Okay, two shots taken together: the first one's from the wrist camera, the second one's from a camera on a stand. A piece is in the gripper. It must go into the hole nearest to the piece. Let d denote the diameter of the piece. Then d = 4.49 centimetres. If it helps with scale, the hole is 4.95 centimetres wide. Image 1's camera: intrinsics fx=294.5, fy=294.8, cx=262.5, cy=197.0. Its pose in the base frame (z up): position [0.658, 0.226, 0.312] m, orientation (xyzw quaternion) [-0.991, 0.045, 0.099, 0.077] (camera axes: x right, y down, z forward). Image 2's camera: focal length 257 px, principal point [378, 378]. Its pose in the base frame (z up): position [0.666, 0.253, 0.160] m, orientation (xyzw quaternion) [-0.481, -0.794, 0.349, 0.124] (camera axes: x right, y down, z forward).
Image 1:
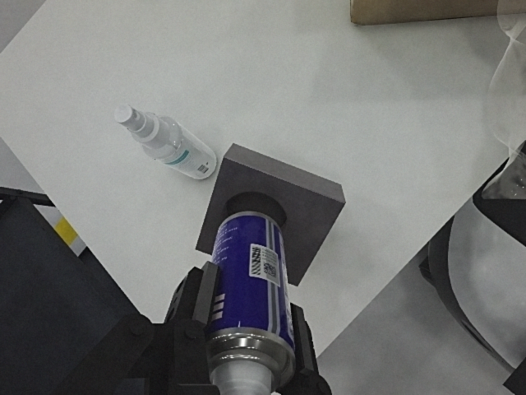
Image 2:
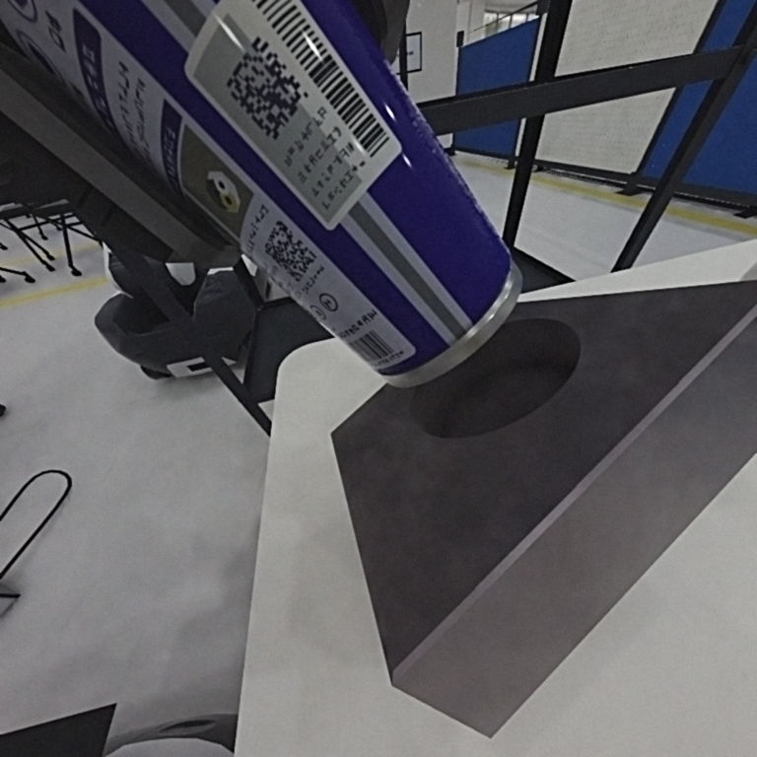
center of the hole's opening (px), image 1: [253, 221]
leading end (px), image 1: [249, 238]
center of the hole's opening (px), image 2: [479, 371]
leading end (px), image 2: [442, 326]
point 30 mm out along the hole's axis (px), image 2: [424, 287]
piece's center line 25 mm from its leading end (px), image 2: [381, 255]
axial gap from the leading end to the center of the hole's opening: 18 mm
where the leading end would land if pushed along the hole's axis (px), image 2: [473, 372]
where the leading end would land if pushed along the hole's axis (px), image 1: [253, 224]
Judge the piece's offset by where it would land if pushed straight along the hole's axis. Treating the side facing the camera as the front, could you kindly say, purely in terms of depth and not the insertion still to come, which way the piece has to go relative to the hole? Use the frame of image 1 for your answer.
Toward the front
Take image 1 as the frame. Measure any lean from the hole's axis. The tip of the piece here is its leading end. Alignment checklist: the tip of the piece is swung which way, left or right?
left
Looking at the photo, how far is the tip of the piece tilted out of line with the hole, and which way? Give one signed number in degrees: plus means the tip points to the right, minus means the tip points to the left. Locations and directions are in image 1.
-7.5°
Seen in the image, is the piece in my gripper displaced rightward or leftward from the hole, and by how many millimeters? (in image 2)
Leftward, 2 mm
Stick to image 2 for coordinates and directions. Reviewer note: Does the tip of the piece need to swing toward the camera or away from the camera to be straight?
The tip needs to swing 4.0° toward the camera.
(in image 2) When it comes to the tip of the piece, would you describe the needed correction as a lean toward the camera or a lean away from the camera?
Toward
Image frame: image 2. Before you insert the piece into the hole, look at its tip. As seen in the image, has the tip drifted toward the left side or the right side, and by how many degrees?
The right side, 6.4 degrees
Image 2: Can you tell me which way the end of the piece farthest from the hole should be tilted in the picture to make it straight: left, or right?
Right
